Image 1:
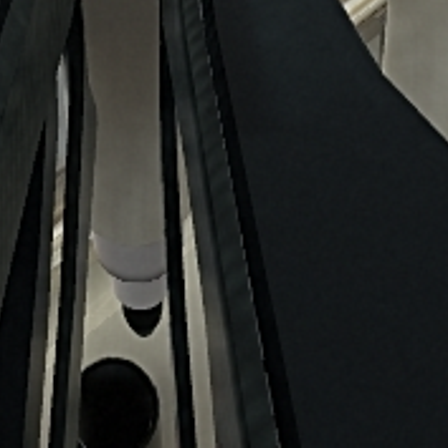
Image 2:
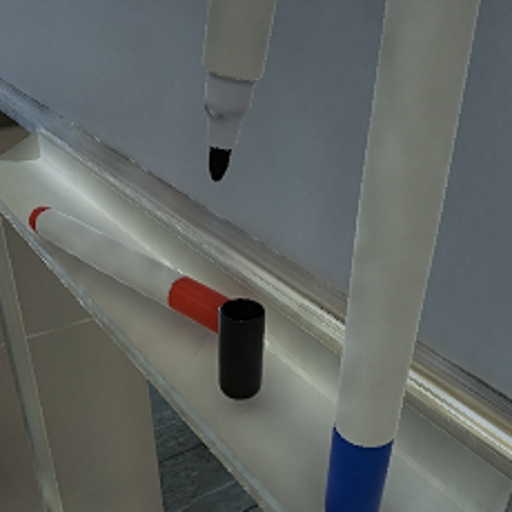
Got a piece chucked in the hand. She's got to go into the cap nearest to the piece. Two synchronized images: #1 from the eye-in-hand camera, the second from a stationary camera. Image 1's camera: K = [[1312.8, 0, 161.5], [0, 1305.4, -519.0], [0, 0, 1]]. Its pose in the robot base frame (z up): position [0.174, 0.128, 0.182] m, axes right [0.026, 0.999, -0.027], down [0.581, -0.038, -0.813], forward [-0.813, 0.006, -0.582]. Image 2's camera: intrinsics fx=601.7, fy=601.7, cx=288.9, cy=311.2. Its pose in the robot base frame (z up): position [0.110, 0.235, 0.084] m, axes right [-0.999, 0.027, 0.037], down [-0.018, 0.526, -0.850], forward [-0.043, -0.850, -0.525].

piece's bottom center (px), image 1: (144, 330)
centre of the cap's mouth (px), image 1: (111, 408)
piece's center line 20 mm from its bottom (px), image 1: (135, 190)
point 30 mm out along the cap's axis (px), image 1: (96, 286)
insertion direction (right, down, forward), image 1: [0.03, 0.81, 0.58]
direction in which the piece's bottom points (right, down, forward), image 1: [0.03, 0.90, 0.44]
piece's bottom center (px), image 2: (215, 181)
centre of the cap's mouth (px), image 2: (241, 309)
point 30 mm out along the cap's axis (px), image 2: (241, 181)
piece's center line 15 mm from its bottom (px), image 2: (227, 101)
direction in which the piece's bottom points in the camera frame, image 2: [-0.20, 0.84, 0.51]
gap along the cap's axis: 31.6 mm
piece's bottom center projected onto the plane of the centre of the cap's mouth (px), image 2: (219, 320)

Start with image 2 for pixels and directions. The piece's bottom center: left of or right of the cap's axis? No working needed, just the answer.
left

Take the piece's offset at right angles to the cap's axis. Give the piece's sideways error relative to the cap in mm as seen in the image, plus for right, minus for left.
-5.0 mm

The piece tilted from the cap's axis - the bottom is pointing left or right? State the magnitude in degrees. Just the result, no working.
10 degrees left

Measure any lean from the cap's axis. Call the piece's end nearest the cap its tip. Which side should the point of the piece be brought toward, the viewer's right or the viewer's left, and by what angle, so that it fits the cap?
The viewer's right, 10°

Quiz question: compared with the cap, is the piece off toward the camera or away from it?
Toward it

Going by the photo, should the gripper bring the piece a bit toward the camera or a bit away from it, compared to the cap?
A bit away from the camera, 4.4 mm.
